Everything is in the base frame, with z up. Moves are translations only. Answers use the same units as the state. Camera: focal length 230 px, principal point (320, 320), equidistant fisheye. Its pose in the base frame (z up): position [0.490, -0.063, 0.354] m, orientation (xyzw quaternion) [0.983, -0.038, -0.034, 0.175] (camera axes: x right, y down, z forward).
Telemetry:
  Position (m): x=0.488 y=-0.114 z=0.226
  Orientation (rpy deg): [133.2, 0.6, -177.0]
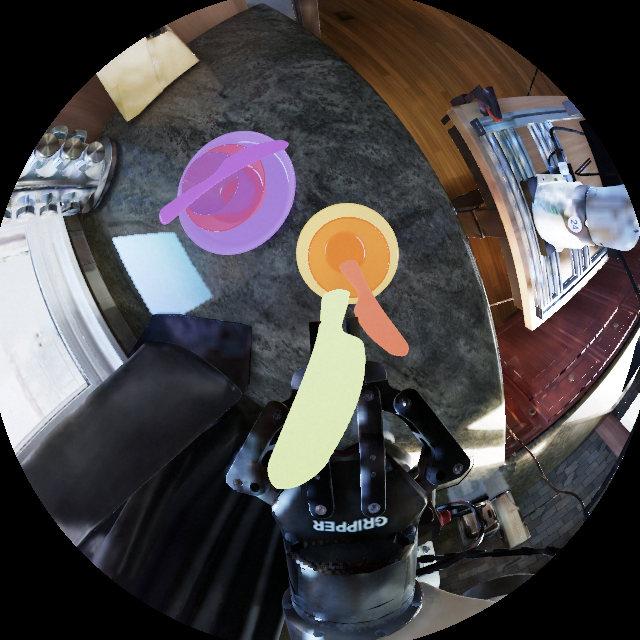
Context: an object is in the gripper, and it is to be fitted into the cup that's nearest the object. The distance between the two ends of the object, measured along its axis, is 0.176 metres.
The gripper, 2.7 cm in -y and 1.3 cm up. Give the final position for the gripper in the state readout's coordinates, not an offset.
x=0.488 y=-0.141 z=0.239
